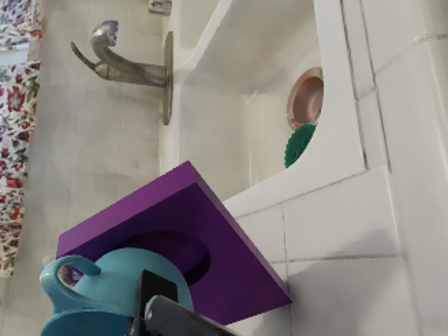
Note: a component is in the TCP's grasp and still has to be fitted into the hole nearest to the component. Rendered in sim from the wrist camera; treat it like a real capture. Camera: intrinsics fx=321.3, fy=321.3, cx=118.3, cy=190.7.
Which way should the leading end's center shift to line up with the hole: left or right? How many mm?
Right, 14.3 mm
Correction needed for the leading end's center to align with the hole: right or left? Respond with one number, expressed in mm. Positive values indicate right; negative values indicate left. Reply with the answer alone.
+14.3
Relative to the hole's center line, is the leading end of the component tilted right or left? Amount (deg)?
Right, 14°
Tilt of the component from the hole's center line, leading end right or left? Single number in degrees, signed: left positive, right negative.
-14
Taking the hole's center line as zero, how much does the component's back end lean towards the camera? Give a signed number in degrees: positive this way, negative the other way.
+9
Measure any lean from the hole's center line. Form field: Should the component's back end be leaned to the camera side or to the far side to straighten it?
The back end should be leaned 9° to the far side.
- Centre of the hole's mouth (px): [157, 265]
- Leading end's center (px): [140, 279]
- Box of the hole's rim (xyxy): [105, 230, 211, 294]
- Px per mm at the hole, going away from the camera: 0.8
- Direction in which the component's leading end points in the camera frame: [0.24, -0.54, 0.81]
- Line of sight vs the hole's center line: 54°
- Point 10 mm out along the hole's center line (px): [159, 277]
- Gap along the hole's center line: 11.5 mm
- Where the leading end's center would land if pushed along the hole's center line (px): [139, 266]
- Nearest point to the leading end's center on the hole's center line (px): [159, 279]
